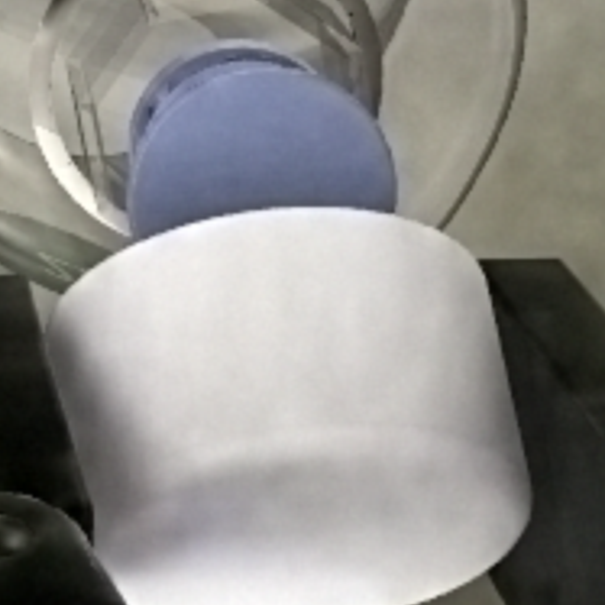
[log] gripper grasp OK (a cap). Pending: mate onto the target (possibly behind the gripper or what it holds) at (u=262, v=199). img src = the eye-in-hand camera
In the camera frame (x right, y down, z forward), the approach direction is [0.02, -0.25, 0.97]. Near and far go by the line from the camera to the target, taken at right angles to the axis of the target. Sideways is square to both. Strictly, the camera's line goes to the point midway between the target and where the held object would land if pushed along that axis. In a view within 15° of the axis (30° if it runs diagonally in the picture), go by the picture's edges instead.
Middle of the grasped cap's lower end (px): [262, 321]
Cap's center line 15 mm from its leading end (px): [295, 513]
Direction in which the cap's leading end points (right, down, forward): [-0.05, -0.81, 0.58]
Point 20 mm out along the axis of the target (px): [308, 291]
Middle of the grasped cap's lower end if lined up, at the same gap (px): [285, 244]
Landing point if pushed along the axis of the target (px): [241, 272]

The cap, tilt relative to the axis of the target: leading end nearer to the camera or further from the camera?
Nearer

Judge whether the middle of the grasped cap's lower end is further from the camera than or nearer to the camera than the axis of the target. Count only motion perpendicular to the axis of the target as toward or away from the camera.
Further

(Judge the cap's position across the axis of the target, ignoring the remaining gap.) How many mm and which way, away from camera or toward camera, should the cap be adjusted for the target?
5 mm toward the camera.

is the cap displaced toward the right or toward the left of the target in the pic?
toward the left

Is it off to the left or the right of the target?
left
